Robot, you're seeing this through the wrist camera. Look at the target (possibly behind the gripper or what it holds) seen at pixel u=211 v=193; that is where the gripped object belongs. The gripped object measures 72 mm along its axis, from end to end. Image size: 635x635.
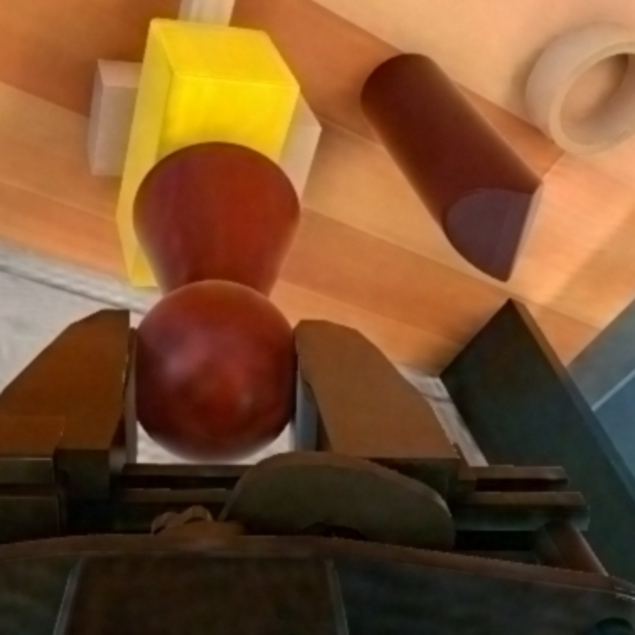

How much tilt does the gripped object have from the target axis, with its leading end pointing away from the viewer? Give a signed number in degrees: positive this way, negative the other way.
11
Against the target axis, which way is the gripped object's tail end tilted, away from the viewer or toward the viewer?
toward
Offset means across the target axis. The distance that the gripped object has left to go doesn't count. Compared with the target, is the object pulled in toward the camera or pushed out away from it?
Pushed out
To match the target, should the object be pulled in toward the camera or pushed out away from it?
Pulled in
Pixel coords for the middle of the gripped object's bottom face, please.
(216, 216)
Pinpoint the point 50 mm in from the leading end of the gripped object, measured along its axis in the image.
(214, 351)
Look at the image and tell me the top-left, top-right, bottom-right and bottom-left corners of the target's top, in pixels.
(172, 72), (303, 85), (242, 290), (129, 288)
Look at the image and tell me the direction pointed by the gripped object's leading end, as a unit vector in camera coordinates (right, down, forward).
[-0.02, -0.51, 0.86]
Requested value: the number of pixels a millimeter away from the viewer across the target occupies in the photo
3.4
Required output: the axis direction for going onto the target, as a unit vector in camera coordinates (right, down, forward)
[-0.24, -0.60, 0.77]
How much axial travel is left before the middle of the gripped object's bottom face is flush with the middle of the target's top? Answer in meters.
0.0055 m
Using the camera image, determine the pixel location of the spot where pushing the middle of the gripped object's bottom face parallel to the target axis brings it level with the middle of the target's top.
(211, 202)
